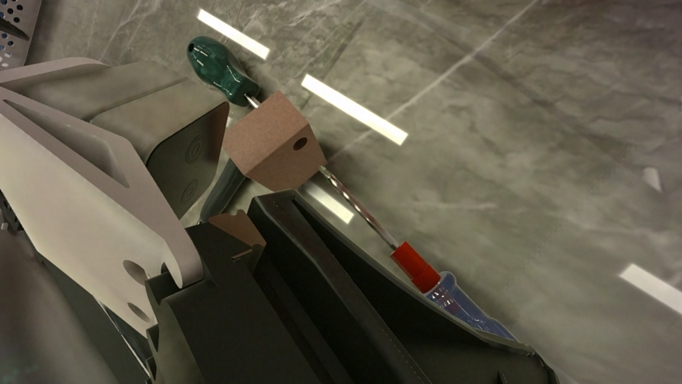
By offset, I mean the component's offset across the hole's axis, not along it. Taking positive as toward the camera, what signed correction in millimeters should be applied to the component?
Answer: +3.1 mm

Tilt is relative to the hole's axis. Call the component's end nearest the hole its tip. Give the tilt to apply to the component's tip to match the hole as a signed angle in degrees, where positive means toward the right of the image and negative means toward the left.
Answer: +2°

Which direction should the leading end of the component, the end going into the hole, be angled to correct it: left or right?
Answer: right

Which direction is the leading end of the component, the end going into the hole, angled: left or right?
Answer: left

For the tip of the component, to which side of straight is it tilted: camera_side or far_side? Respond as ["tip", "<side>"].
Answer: ["tip", "far_side"]

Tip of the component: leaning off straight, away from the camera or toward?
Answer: Away
